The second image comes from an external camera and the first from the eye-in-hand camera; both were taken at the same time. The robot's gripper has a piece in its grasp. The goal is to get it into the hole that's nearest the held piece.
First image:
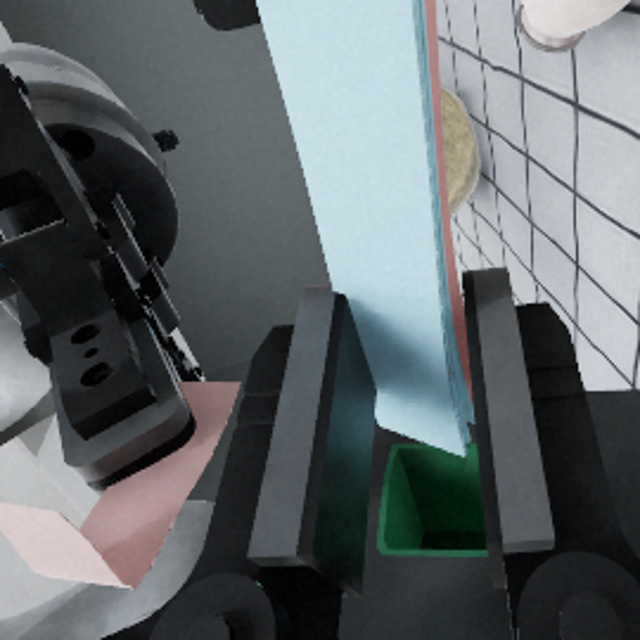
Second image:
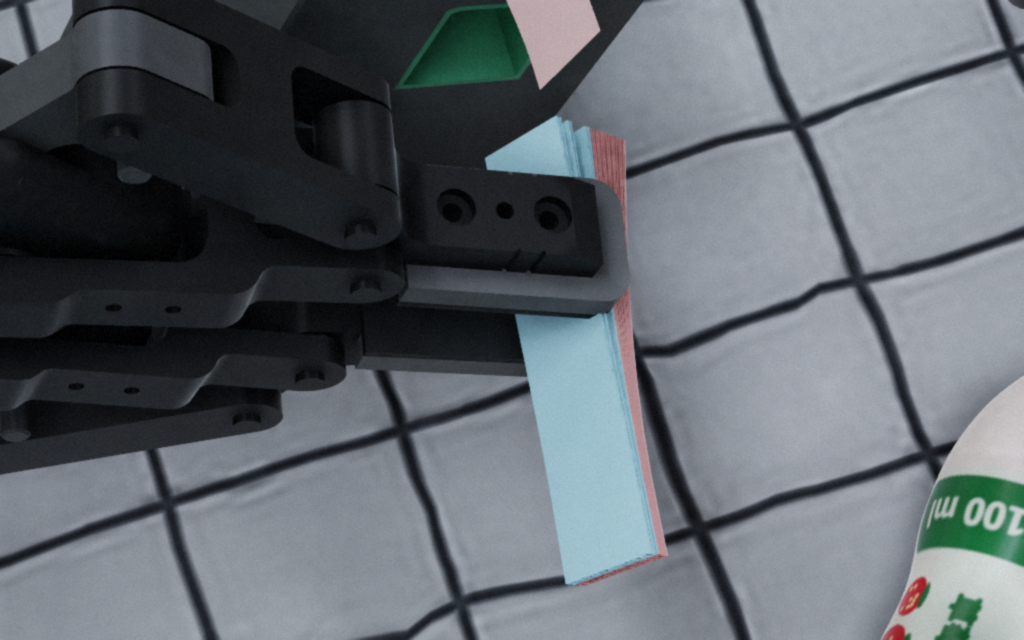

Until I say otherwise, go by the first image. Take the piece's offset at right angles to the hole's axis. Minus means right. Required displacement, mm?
2.0 mm
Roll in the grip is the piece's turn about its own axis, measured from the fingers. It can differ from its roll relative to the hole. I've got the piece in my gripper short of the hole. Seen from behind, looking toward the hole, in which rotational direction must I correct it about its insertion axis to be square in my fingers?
Counter-clockwise
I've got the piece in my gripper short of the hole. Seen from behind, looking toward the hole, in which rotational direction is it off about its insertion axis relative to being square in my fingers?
Clockwise
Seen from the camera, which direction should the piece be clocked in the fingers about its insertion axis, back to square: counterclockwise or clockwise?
counterclockwise
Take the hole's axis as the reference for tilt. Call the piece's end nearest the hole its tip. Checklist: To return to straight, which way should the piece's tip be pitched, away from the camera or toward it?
The tip should be pitched 9.1° toward the camera.
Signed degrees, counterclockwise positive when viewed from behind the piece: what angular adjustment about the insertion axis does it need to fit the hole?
+20.4
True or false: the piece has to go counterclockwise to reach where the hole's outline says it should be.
True.
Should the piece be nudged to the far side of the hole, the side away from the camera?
No
